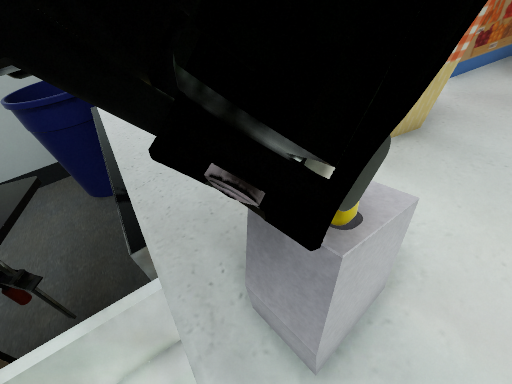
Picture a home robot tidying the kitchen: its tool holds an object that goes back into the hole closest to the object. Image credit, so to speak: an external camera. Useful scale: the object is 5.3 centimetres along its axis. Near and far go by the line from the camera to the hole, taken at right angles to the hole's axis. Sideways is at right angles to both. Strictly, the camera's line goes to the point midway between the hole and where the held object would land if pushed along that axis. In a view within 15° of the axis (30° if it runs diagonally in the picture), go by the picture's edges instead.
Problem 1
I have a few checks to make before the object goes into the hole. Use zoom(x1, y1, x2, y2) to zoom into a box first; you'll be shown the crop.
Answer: zoom(280, 160, 400, 280)
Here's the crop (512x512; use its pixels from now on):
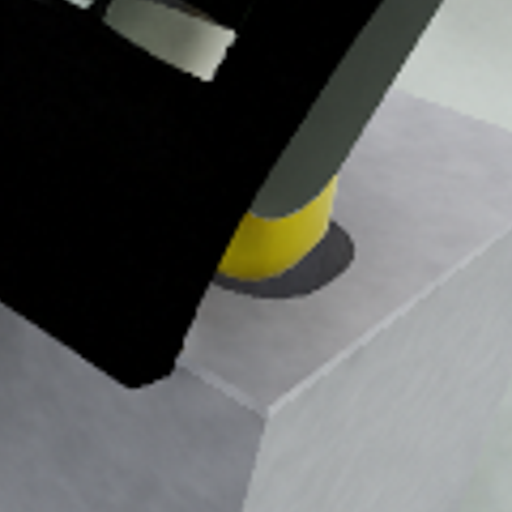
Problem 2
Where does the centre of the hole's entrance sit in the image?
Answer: (241, 230)
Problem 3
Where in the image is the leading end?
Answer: (233, 237)
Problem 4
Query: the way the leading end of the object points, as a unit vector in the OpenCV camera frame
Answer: [0.05, 0.84, 0.54]
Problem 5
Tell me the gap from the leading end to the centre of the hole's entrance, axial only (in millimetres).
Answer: 0.4
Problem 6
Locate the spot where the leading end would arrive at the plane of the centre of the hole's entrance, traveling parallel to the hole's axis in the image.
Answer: (232, 241)
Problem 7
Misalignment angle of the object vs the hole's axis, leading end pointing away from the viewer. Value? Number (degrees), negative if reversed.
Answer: 7
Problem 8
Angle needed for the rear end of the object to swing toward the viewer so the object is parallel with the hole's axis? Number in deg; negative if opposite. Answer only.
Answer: -7
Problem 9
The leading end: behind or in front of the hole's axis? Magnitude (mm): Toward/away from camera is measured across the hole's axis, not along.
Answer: 2.1 mm in front
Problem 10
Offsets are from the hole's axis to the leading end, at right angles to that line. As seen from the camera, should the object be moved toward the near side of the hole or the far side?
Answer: far
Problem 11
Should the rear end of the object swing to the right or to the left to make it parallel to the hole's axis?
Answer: right
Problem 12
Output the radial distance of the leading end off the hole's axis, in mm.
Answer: 2.1
